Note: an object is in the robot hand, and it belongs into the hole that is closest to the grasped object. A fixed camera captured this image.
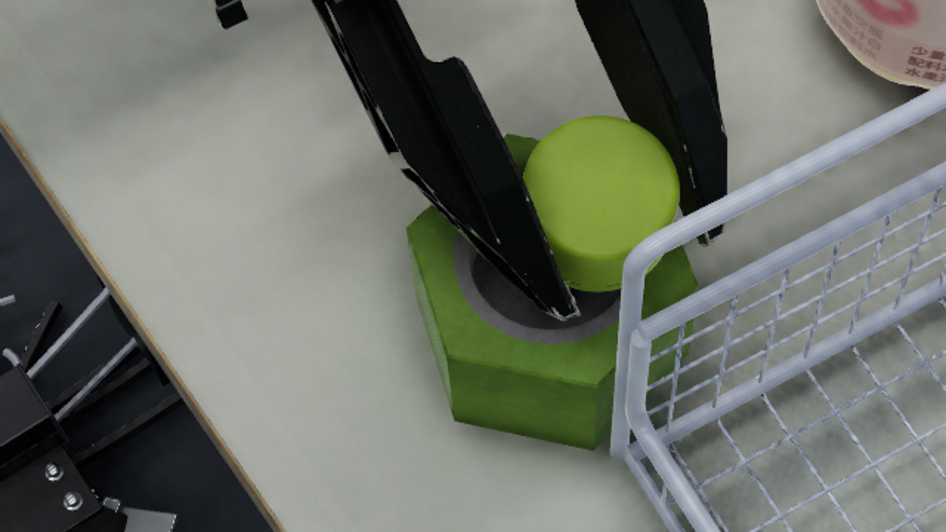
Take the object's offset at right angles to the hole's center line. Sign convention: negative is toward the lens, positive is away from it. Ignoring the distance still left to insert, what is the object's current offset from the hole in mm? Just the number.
5.2

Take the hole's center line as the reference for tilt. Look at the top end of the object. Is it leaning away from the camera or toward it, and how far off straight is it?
Toward the camera, 7 degrees

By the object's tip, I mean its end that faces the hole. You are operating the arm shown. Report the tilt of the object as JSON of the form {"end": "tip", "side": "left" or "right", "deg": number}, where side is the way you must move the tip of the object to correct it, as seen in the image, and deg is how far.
{"end": "tip", "side": "right", "deg": 3}

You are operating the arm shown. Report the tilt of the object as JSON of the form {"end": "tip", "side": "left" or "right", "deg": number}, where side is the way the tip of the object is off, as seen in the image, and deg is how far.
{"end": "tip", "side": "left", "deg": 3}

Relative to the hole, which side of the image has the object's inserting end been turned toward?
Left

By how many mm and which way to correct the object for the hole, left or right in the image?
8.3 mm left

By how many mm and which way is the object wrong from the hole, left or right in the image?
8.3 mm right
